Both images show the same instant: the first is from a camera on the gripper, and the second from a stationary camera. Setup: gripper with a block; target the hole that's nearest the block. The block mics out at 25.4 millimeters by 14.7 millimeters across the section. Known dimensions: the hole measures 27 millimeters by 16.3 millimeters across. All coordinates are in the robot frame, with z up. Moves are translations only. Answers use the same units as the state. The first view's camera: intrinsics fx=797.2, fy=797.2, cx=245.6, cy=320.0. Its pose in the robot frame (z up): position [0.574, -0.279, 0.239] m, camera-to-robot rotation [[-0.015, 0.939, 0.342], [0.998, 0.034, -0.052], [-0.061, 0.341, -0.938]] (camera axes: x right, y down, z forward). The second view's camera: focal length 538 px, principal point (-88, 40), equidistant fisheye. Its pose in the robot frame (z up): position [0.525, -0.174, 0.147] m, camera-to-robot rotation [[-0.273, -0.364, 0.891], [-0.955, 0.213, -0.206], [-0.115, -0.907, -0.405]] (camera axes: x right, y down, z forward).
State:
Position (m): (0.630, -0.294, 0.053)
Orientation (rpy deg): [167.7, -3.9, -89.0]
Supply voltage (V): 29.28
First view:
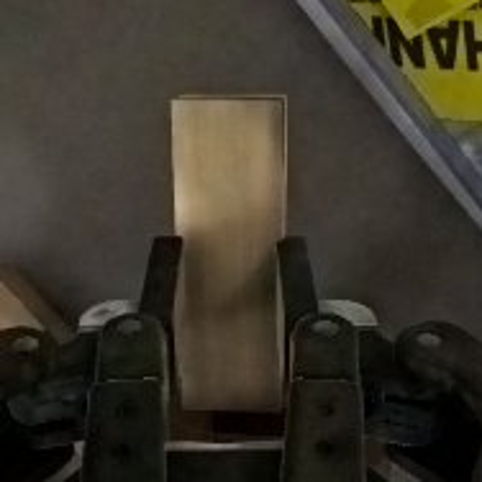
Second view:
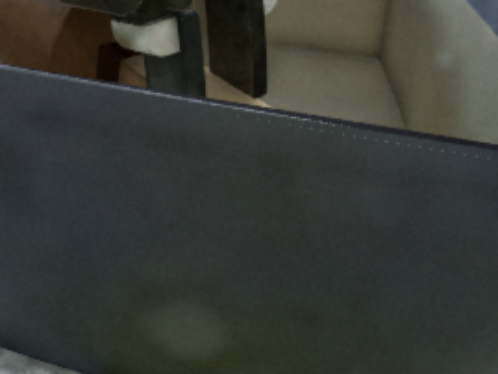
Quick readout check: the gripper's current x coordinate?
0.630

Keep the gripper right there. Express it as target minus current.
(0.000, 0.000, 0.000)
